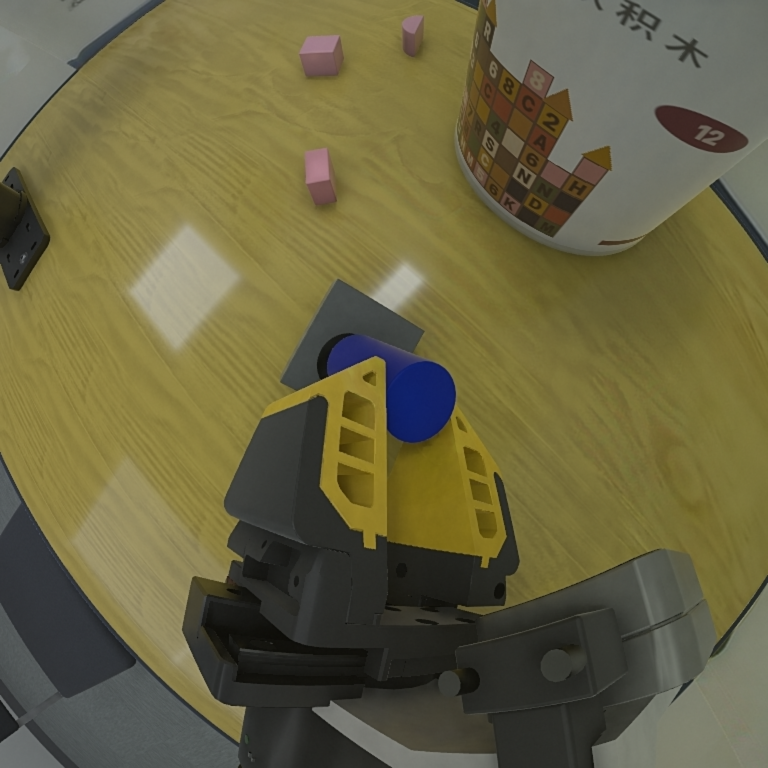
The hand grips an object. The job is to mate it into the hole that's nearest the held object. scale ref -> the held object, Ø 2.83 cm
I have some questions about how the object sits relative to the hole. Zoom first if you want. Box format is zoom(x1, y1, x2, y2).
zoom(250, 280, 410, 440)
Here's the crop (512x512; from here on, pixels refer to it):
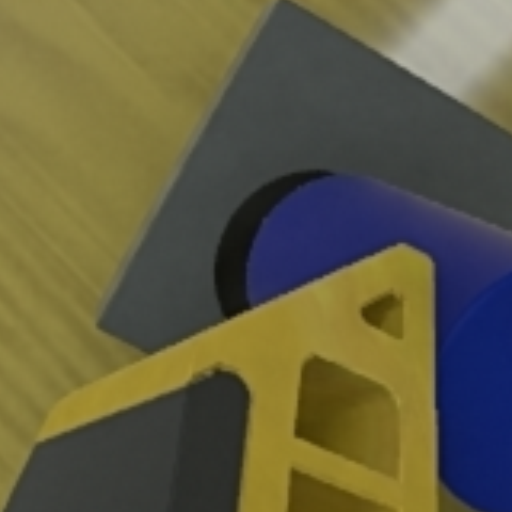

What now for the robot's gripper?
Swing the object's rear end 11° left and 7° up in the image, pivoting on its leading end. Shift the object 1.1 mm left and 1.6 mm down in the image. Then guide it straight in.

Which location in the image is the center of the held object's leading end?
(339, 271)

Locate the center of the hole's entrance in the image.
(316, 272)

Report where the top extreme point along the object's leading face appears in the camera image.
(342, 173)

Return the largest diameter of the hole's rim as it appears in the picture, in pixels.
205 px

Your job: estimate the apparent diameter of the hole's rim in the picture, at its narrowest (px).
199 px

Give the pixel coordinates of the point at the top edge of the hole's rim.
(315, 169)

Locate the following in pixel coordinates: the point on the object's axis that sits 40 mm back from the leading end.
(469, 348)

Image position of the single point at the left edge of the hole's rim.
(213, 275)

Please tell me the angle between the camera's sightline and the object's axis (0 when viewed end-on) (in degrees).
26°

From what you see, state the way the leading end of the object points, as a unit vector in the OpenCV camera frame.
[-0.44, -0.26, 0.86]

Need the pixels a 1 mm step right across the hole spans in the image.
6.4

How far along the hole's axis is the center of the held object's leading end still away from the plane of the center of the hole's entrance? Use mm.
Can't tell exactly when looking along the axis: about 11 to 31 mm. A look from the side would help.

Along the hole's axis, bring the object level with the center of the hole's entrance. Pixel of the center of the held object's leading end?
(323, 261)
